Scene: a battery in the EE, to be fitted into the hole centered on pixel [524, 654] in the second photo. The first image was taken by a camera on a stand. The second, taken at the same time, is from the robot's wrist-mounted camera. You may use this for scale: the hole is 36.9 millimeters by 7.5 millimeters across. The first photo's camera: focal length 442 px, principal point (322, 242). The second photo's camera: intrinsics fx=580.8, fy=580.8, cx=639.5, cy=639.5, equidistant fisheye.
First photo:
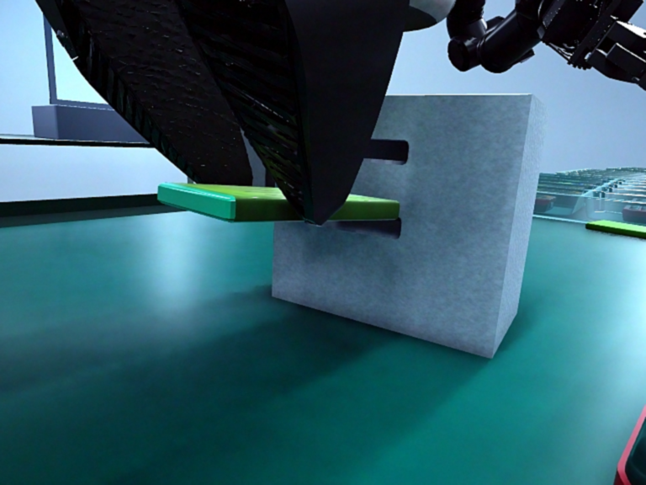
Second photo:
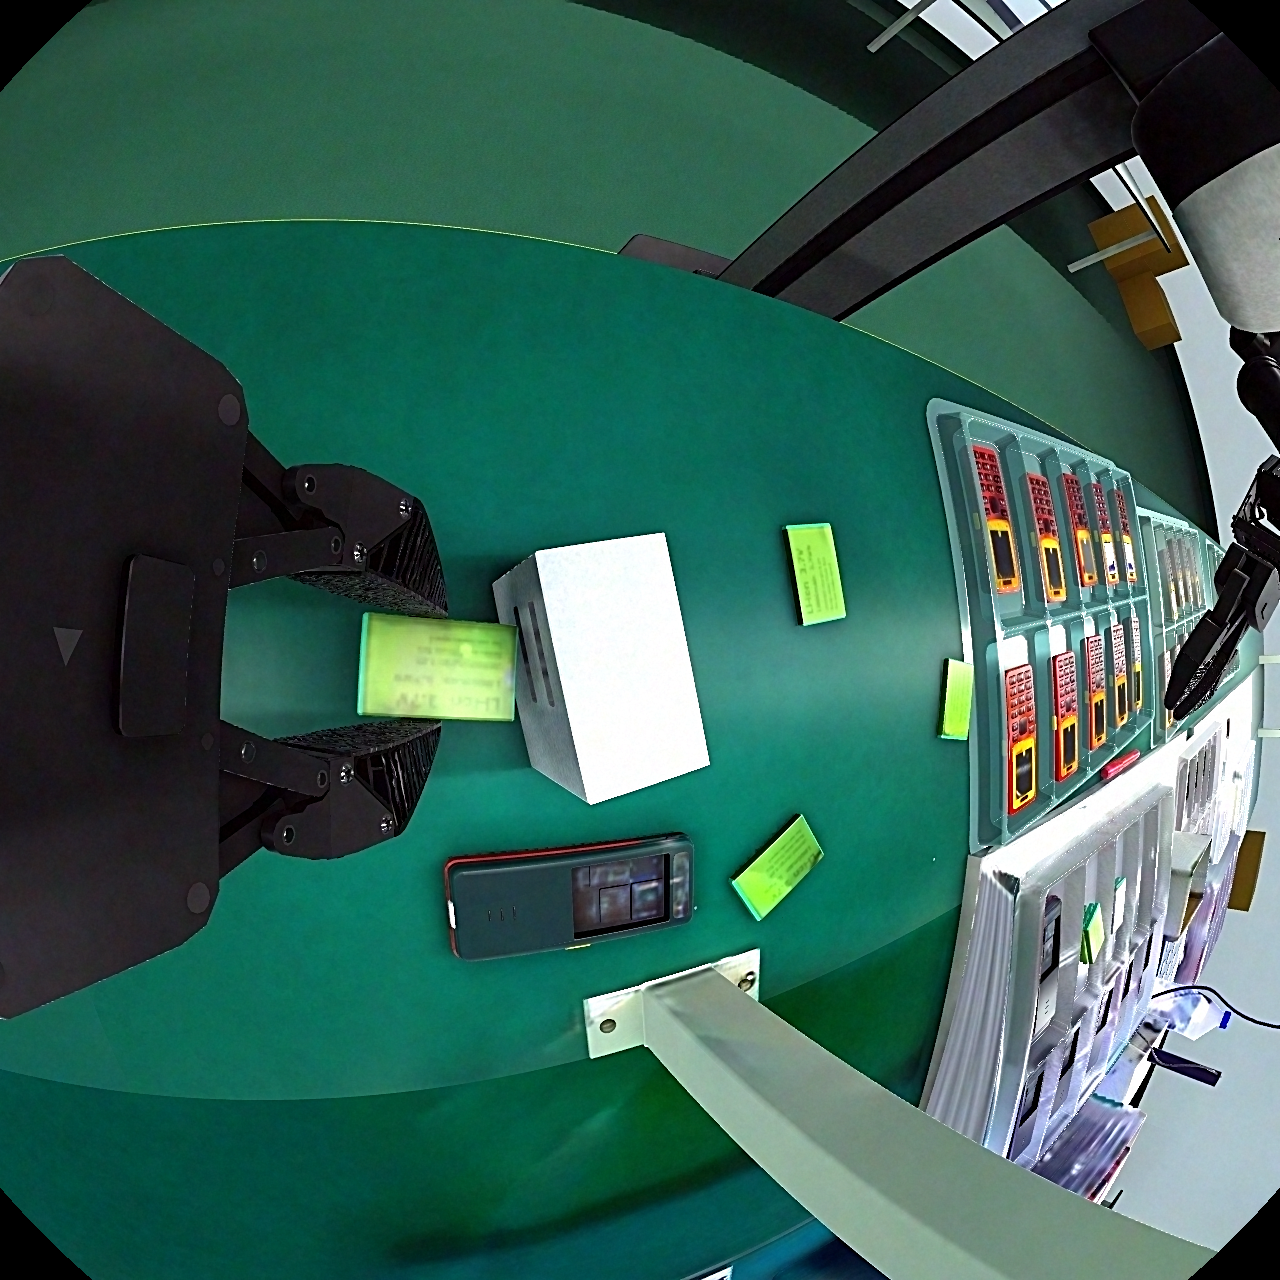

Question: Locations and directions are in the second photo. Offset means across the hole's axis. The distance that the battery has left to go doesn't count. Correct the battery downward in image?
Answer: No

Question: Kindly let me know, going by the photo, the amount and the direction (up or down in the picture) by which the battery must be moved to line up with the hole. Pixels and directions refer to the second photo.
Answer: Up, 6 mm

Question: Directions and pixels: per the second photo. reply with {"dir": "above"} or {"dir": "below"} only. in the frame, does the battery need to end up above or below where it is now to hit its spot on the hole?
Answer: {"dir": "above"}

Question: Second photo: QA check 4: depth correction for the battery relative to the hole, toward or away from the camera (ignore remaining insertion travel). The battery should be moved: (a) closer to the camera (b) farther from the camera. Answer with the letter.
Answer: b

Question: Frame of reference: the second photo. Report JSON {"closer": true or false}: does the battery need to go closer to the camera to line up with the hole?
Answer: {"closer": false}

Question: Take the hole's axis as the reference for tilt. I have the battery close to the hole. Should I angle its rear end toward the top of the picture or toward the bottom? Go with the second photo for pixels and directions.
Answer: Bottom

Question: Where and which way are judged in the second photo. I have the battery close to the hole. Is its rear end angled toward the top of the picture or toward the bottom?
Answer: Top

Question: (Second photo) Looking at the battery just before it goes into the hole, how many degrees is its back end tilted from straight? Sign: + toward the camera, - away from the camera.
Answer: +4.8°

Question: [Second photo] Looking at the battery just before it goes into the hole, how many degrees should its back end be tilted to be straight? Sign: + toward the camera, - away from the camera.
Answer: -4.8°

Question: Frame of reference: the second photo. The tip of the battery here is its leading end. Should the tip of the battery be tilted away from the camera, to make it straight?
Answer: No
